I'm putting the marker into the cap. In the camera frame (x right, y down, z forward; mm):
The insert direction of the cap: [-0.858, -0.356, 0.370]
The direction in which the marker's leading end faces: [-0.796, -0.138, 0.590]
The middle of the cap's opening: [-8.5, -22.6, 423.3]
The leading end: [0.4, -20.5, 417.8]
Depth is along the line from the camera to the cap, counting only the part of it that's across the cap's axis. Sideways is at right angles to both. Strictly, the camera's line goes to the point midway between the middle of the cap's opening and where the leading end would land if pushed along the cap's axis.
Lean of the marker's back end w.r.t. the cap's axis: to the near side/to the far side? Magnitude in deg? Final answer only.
15° to the near side

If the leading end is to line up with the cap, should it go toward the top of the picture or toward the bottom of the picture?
Down

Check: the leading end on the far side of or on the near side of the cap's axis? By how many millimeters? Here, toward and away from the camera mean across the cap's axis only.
1.6 mm to the near side

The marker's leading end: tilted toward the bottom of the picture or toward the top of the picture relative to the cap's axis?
Down
